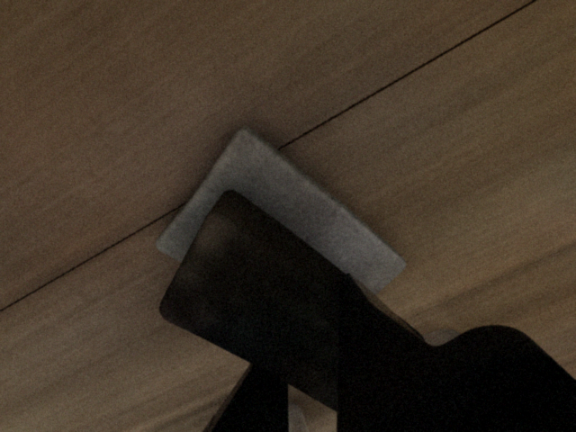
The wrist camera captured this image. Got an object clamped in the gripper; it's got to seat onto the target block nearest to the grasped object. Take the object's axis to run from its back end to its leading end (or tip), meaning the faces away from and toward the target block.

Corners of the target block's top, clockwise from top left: (241, 126), (412, 267), (324, 340), (151, 248)
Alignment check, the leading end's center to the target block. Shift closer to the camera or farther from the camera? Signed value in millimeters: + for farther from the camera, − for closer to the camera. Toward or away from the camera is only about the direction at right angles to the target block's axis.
-19.0
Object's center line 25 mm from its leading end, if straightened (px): (322, 350)
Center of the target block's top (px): (292, 258)
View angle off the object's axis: 44 degrees
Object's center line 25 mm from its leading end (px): (316, 349)
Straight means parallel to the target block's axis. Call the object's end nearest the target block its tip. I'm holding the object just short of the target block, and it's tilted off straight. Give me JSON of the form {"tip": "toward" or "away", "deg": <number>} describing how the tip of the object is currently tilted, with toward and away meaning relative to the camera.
{"tip": "away", "deg": 3}
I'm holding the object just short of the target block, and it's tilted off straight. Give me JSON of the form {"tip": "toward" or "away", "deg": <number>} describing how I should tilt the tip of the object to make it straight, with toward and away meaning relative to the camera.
{"tip": "toward", "deg": 3}
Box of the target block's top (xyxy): [151, 126, 412, 340]
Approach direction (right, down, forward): [-0.10, -0.44, 0.89]
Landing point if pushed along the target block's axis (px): (306, 285)
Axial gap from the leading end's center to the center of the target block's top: 13.8 mm
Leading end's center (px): (311, 304)
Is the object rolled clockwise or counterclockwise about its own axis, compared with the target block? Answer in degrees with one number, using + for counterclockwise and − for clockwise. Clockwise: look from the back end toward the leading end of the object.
0
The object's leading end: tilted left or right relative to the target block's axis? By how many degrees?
Right, 5 degrees
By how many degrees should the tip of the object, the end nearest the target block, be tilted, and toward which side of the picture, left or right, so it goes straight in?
5° to the left
